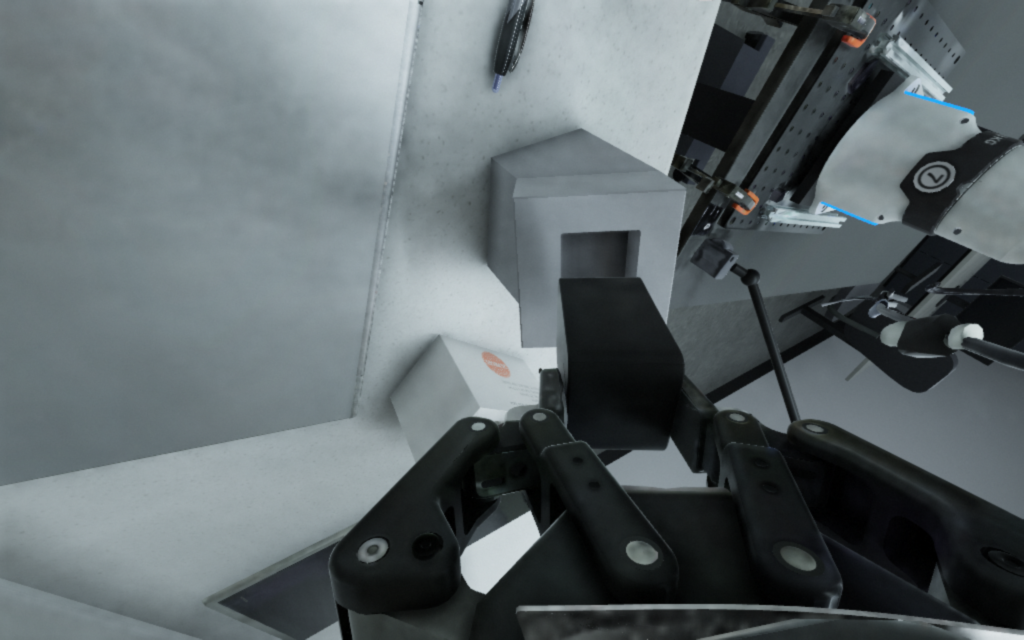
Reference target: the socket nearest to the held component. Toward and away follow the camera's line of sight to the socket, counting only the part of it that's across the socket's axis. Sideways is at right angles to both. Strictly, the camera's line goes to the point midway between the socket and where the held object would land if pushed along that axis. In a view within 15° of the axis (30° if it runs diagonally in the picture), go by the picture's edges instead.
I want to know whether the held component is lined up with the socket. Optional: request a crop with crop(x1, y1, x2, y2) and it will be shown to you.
crop(450, 170, 710, 430)
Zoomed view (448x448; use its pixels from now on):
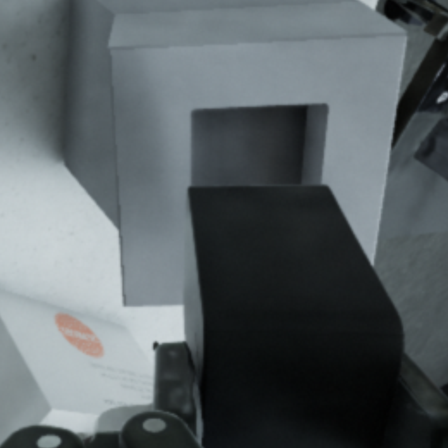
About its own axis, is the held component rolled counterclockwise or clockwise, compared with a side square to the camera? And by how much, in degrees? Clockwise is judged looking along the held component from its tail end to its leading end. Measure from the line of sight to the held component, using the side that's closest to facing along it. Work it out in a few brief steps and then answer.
Across its leading end, its midline runs from (184, 247) to (315, 248)
Square to the camera, that would run from (186, 263) to (314, 231)
So it's rolled about 16° clockwise
Answer: 16° clockwise
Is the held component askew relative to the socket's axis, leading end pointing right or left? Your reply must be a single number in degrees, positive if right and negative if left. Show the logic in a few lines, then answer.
Leading end at (249, 247)
50 mm back along its center line: (274, 347)
If it were straight, that would be at (274, 346)
The difference has a component of 0.4 px left
At about 4.15 px/mm, that's 0.4 / 4.15 = 0.1 mm
Its tail end leans asin(0.1 / 50) = 0° that way
Answer: 0
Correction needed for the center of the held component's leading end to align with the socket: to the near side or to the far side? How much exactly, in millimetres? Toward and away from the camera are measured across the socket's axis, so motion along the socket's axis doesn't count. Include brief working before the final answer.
Leading end at (249, 247), socket at (255, 180)
Gap along the axis ≈ 31.0 mm
Pushed straight in, it lands at (238, 204)
Its miss has a component of 18.3 px to the far side
Scale that way ≈ 2.63 px/mm
Offset = 18.3 / 2.63 = 7.0 mm
Answer: 7.0 mm to the near side
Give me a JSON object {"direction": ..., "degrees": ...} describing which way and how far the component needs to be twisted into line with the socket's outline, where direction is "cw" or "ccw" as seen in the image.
{"direction": "ccw", "degrees": 2}
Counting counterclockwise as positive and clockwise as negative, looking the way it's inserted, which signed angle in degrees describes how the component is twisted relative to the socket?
-2°
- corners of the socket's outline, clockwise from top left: (190, 109), (329, 103), (315, 245), (191, 248)
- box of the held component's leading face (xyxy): [182, 185, 324, 304]
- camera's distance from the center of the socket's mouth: 24.2 cm
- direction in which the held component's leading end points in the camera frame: [0.05, -0.50, 0.86]
